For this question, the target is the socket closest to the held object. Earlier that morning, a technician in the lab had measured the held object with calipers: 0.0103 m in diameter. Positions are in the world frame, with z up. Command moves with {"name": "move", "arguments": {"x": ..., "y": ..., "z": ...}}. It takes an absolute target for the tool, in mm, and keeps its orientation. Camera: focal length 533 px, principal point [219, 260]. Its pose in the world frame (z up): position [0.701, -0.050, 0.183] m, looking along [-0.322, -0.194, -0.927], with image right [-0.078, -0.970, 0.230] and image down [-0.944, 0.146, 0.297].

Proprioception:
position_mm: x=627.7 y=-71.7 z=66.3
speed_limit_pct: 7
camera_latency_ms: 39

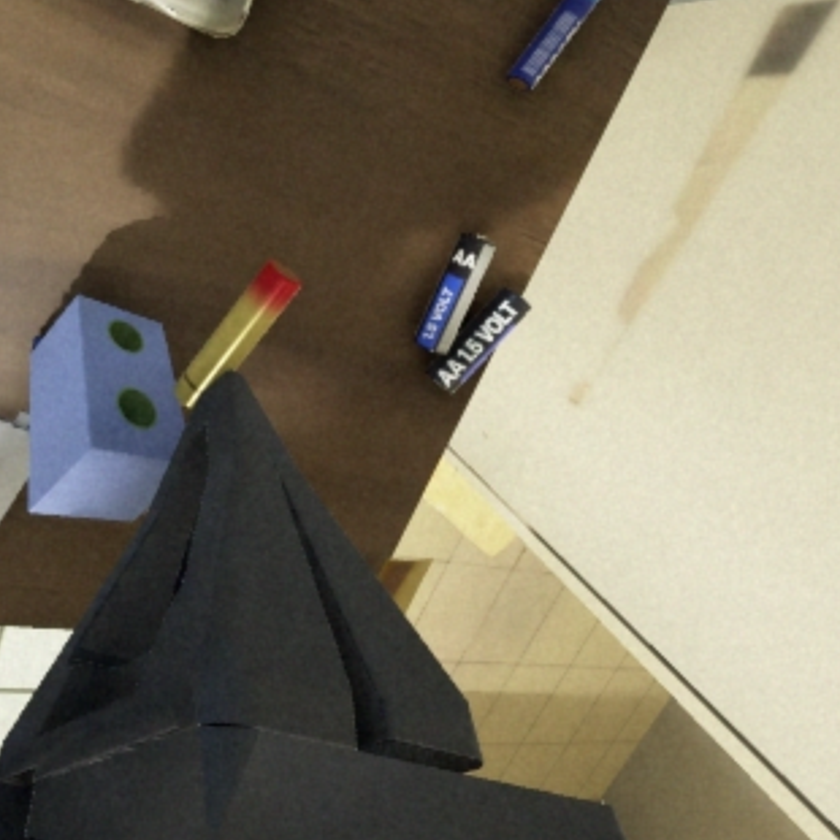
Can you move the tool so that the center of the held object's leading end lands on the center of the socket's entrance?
{"name": "move", "arguments": {"x": 625.6, "y": -58.3, "z": 62.0}}
